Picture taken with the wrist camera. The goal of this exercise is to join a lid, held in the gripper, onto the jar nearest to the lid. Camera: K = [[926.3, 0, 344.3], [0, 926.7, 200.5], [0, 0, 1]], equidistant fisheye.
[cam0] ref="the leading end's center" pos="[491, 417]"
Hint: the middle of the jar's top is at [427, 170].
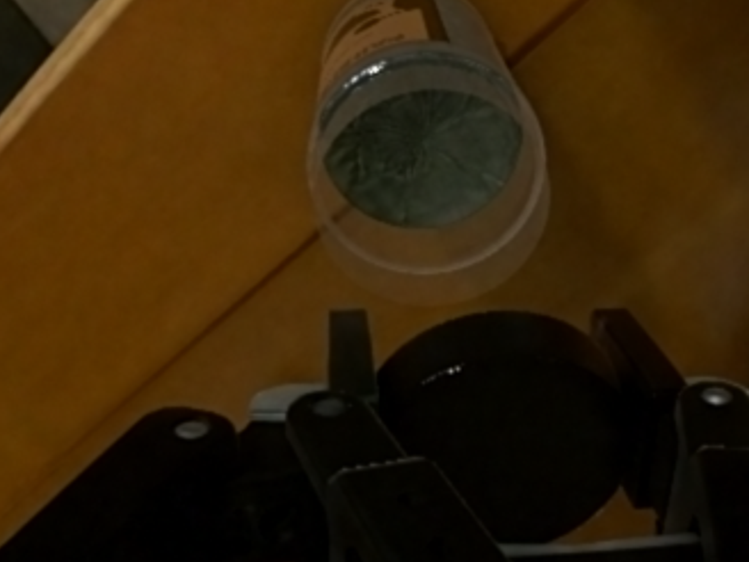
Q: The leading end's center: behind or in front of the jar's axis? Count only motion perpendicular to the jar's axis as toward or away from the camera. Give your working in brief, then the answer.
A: Leading end at [491, 417], jar at [427, 170]
Gap along the axis ≈ 30.3 mm
Pushed straight on, it lands at [473, 323]
Its miss has a component of 159.0 px away from the viewer
Scale that way ≈ 4.69 px/mm
Offset = 159.0 / 4.69 = 33.9 mm
=> behind
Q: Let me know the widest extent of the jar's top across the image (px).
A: 239 px
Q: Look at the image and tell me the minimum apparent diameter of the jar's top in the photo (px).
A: 220 px
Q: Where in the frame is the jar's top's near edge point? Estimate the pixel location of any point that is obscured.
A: [404, 56]
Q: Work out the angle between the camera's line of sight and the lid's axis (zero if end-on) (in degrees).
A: 42 deg
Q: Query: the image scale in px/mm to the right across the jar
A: 5.5
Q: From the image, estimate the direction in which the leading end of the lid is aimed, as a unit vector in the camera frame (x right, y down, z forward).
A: [0.00, -0.46, 0.89]
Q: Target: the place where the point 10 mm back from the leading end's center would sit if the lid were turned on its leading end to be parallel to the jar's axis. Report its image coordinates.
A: [498, 455]
